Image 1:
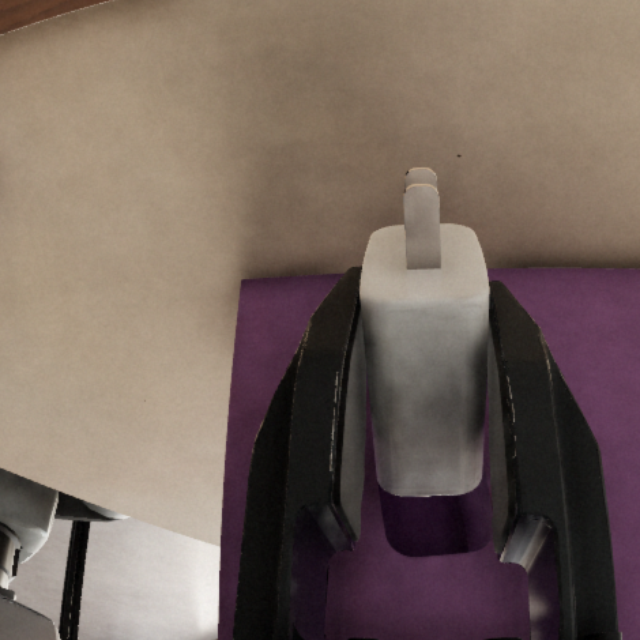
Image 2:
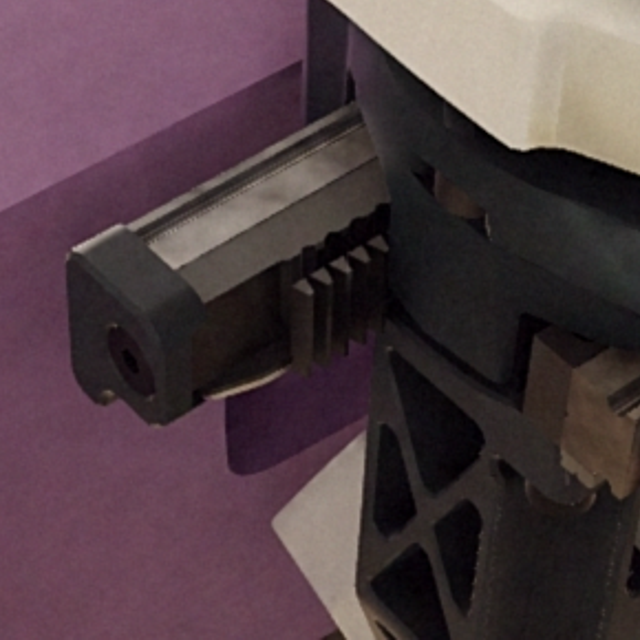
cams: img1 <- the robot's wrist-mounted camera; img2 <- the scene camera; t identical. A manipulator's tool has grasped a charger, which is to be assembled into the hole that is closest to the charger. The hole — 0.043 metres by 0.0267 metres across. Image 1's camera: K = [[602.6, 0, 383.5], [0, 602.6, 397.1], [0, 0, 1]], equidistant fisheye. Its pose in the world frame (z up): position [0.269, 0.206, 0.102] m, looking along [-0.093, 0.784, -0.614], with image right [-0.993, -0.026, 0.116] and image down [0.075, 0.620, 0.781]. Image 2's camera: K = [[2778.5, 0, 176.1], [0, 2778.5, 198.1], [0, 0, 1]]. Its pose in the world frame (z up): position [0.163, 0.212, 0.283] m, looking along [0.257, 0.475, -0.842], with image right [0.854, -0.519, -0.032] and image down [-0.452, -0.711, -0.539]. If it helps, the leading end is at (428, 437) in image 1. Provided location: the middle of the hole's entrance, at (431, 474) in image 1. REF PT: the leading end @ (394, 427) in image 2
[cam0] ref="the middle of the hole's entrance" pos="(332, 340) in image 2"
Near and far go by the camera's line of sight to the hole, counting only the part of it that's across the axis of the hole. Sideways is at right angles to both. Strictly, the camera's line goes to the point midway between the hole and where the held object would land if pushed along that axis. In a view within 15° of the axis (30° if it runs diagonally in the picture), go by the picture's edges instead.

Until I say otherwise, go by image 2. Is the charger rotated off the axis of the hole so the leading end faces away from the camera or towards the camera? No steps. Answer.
towards
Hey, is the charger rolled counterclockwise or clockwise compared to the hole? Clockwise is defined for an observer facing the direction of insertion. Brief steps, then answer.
Across its leading end, its midline runs from (307, 482) to (478, 375)
Matched to the hole, that would run from (303, 486) to (482, 370)
So it's rolled about 8° clockwise
Answer: clockwise
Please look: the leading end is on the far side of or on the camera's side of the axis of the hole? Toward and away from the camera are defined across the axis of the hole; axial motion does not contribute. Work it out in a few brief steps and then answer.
Image 2: leading end at (394, 427), hole at (332, 340)
Image 1: leading end at (428, 437), hole at (431, 474)
Let g be the gap along the axis, d the offset away from image 2's camera, and s the offset to the right in image 2
s ≈ -0.2 mm
In image 2 it looks 11.1 mm out along the axis: 0.91 g + 0.41 d = 11.1
In image 1 it looks -2.2 mm across the axis (right is positive): -0.58 d - 0.81 s = -2.2
Solving: g = 10.4 mm, d = 4.1 mm
Answer: far side
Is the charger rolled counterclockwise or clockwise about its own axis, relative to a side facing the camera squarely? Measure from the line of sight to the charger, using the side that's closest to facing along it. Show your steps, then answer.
Across its leading end, its midline runs from (307, 482) to (478, 375)
Square to the camera, that would run from (301, 491) to (487, 364)
So it's rolled about 26° clockwise
Answer: clockwise
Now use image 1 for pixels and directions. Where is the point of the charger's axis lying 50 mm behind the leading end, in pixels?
(422, 231)
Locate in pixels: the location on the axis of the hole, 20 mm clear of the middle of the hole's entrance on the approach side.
(440, 426)
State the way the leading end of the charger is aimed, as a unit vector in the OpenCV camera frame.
[0.06, 0.82, 0.57]
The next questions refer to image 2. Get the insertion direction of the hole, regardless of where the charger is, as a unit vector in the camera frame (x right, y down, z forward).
[-0.52, -0.71, 0.48]
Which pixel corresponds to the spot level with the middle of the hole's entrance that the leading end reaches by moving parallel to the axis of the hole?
(339, 354)
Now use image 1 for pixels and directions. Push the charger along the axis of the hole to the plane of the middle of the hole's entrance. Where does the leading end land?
(425, 461)
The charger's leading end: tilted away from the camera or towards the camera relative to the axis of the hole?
towards
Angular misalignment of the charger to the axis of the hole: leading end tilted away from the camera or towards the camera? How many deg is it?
towards, 16 deg
